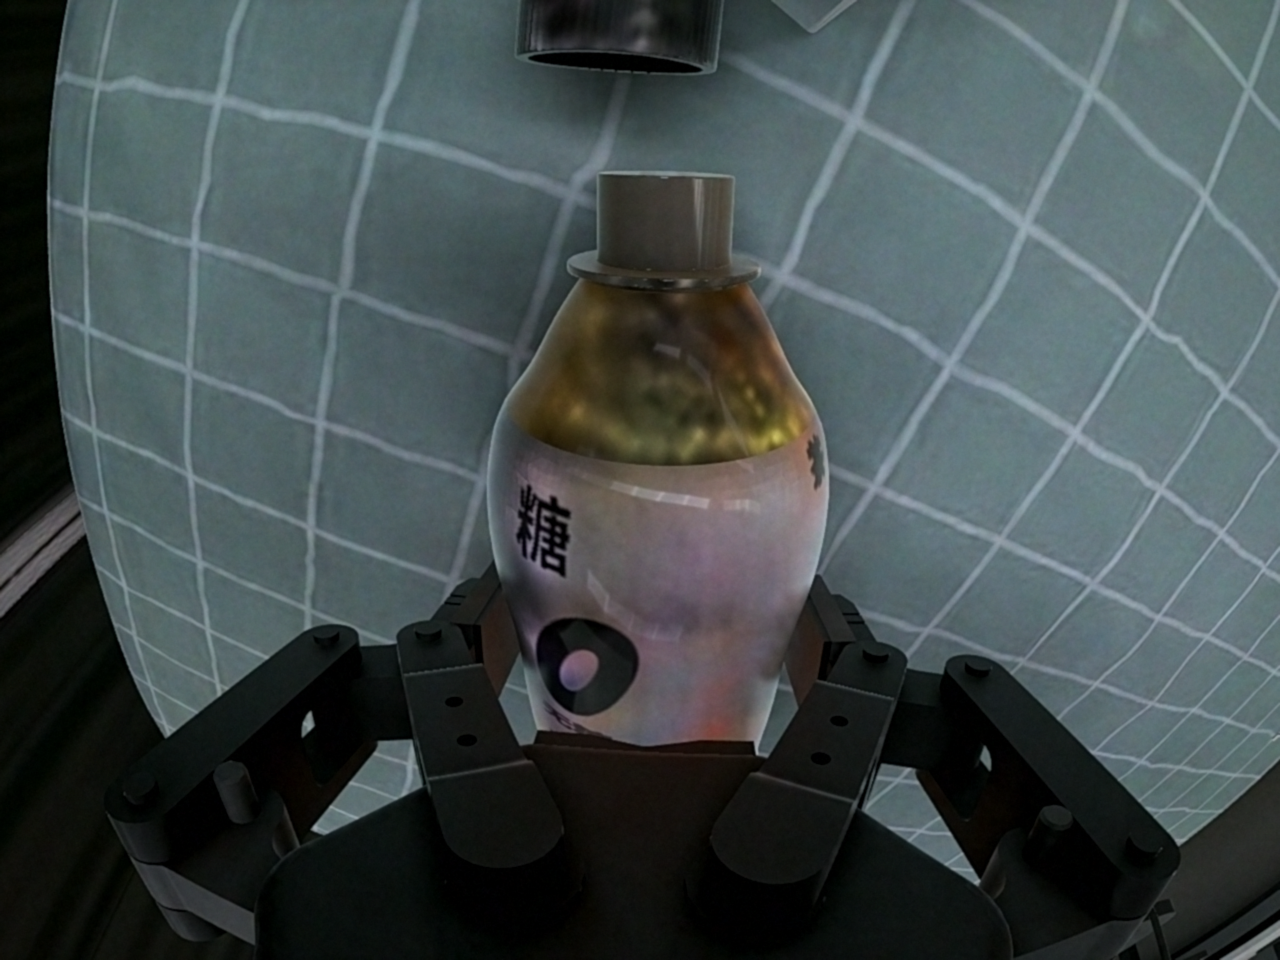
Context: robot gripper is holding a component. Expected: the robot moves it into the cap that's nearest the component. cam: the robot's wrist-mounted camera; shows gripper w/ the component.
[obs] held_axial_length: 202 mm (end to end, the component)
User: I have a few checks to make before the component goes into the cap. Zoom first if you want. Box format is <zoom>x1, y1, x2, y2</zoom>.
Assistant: <zoom>360, 20, 1030, 690</zoom>
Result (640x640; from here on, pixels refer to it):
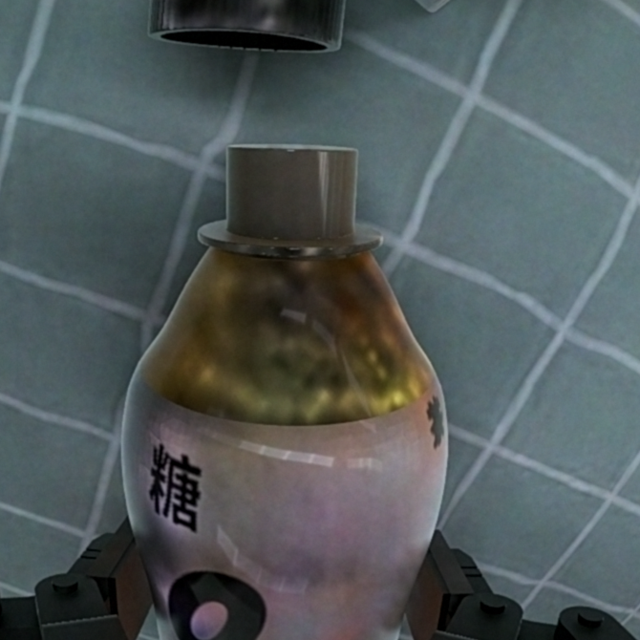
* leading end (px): (292,145)
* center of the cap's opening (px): (243,40)
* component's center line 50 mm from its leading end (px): (287,409)
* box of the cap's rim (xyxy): [160, 30, 326, 50]
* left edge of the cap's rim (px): (160,37)
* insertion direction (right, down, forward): [0.08, -0.85, -0.52]
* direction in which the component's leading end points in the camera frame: [0.01, -0.87, -0.50]
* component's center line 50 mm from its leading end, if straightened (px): (267,405)
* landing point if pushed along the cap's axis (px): (302,44)
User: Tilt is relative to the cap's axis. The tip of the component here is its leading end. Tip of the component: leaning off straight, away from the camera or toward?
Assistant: Away
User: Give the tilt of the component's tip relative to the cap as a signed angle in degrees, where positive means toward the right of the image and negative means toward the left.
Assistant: -4°
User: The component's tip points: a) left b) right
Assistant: a
